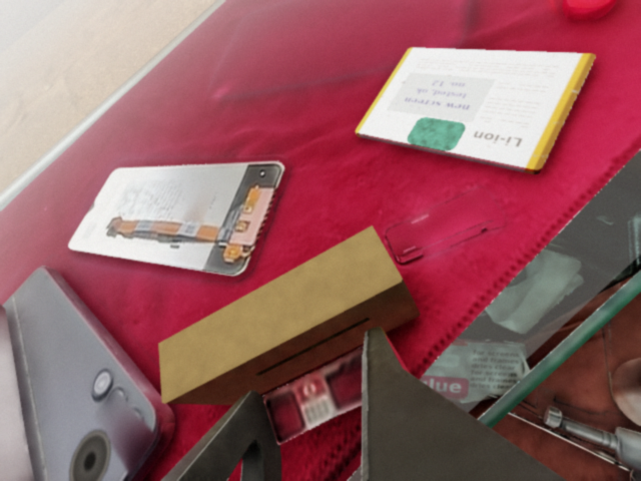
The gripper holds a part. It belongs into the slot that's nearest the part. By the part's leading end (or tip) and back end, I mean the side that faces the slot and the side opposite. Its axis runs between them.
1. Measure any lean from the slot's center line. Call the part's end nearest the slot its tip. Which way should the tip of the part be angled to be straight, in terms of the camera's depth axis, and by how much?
Away from the camera, 10°
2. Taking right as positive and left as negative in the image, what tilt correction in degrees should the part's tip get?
4°
